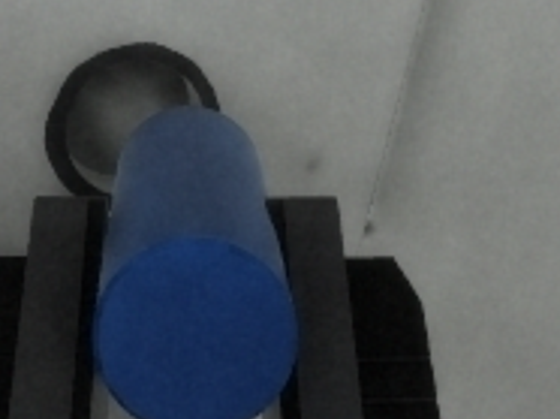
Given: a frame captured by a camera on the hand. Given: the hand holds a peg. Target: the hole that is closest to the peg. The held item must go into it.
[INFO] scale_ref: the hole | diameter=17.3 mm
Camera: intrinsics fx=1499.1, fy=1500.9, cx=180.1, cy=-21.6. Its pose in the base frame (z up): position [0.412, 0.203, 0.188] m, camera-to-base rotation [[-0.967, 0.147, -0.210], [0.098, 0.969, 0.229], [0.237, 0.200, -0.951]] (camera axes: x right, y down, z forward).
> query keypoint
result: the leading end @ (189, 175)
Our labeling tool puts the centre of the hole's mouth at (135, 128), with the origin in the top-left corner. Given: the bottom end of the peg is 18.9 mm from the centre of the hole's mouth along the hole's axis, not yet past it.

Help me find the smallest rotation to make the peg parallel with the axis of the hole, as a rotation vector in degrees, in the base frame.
[-6, -13, 0]
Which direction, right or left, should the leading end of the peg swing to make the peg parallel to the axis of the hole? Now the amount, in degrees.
14° left
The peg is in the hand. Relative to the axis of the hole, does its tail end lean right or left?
left
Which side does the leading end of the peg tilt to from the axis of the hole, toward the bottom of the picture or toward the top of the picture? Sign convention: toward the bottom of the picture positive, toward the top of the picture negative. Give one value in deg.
5
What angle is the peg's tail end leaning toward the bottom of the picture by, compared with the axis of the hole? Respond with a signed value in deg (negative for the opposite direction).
-5
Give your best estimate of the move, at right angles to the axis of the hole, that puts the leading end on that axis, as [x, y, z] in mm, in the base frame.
[2.0, 0.1, 0.0]
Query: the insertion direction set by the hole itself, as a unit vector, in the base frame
[0.00, 0.00, -1.00]
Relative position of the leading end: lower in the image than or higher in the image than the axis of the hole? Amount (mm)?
0.3 mm higher
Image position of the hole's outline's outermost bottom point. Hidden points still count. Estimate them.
(136, 197)
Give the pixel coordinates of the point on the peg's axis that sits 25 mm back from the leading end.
(190, 242)
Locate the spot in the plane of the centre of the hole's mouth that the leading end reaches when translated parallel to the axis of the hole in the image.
(152, 125)
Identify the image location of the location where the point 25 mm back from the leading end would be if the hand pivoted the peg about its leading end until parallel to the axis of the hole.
(253, 261)
